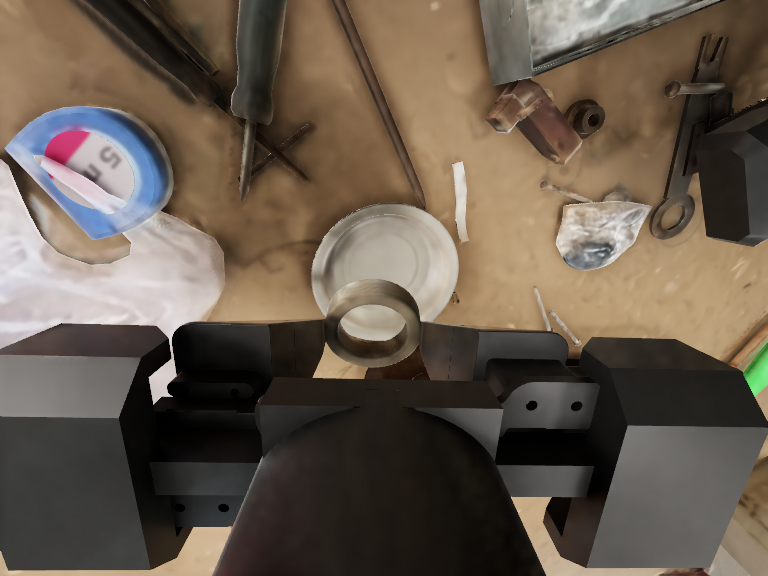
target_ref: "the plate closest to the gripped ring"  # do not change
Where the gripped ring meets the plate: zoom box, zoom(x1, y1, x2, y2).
zoom(170, 150, 560, 540)
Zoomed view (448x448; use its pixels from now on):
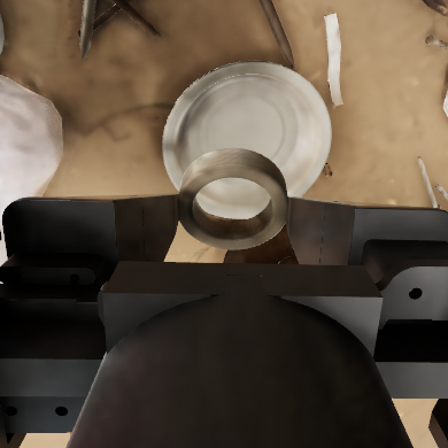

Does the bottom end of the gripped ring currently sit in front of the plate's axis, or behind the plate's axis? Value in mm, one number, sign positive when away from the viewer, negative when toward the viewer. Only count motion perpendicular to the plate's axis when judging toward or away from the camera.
-10

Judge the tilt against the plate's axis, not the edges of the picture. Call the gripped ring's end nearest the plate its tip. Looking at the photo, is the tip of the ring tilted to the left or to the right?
To the right.
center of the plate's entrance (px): (250, 148)
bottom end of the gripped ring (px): (233, 191)
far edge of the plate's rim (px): (272, 209)
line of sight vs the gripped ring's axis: 38.7°
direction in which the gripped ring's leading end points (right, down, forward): [-0.02, -0.55, 0.83]
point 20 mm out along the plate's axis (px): (257, 162)
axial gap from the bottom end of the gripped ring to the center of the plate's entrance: 56 mm
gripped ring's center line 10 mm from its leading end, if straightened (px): (236, 203)
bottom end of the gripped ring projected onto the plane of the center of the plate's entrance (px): (218, 143)
